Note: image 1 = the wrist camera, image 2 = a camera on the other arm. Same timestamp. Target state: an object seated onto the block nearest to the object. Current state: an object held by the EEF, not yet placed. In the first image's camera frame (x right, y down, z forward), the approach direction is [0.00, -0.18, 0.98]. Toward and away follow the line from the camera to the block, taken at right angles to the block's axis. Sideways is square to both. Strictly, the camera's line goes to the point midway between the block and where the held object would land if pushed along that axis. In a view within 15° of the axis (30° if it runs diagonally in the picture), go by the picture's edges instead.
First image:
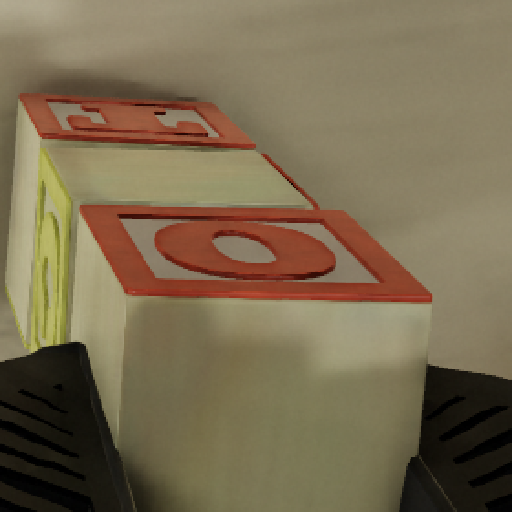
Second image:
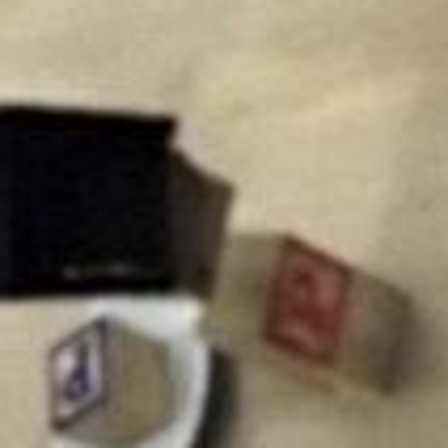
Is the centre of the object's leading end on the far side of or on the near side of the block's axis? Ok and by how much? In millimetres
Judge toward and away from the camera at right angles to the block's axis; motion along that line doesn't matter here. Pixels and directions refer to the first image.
4.4 mm to the near side
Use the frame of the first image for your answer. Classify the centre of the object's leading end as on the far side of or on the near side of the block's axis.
near side
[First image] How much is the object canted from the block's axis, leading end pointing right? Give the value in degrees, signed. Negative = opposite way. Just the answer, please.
0
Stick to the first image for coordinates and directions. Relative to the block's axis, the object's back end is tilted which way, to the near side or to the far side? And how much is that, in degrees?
2 degrees to the far side
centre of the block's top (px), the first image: [187, 319]
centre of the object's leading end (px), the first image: [201, 338]
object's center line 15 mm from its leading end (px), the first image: [234, 389]
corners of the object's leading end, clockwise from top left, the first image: [78, 203], [345, 209], [321, 469], [62, 464]
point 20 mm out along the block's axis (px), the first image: [221, 374]
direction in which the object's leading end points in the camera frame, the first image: [-0.02, -0.21, 0.98]
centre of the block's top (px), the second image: [238, 283]
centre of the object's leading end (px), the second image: [189, 245]
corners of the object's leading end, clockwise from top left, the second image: [168, 188], [238, 187], [211, 305], [142, 302]
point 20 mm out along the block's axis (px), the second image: [188, 258]
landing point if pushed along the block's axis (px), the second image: [236, 269]
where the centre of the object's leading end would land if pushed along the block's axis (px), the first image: [170, 288]
